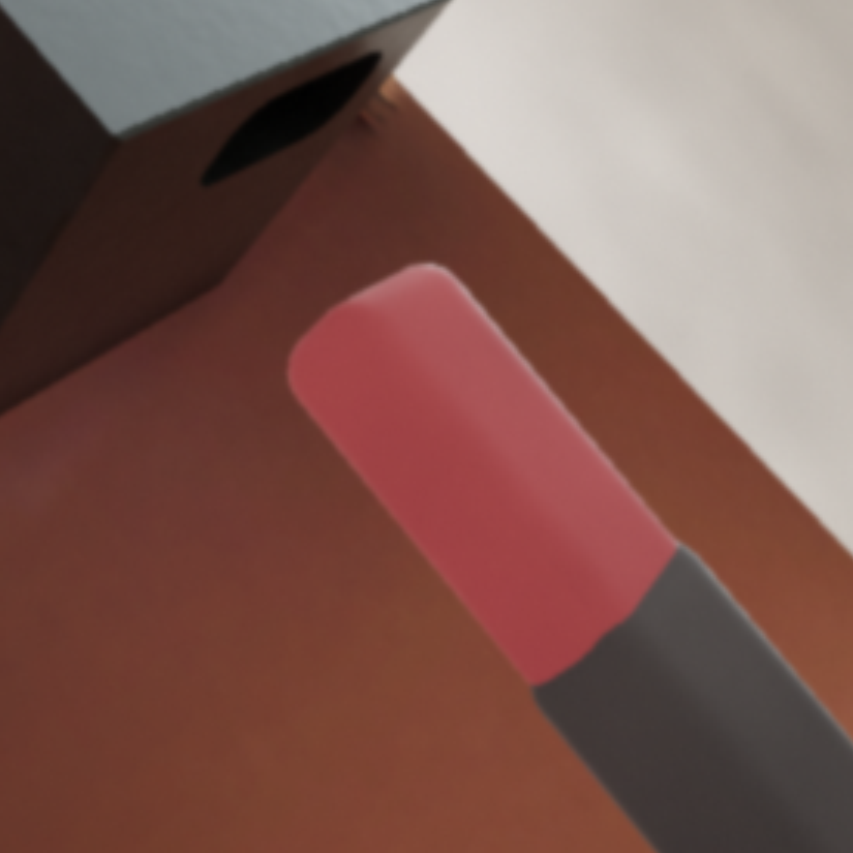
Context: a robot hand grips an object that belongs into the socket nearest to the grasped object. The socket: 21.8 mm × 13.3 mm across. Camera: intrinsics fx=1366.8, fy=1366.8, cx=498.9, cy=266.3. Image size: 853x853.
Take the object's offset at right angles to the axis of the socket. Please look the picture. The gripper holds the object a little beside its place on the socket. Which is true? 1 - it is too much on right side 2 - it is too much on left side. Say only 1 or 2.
2
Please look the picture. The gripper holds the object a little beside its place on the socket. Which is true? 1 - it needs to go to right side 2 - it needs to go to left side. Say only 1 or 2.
1
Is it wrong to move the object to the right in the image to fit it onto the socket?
No
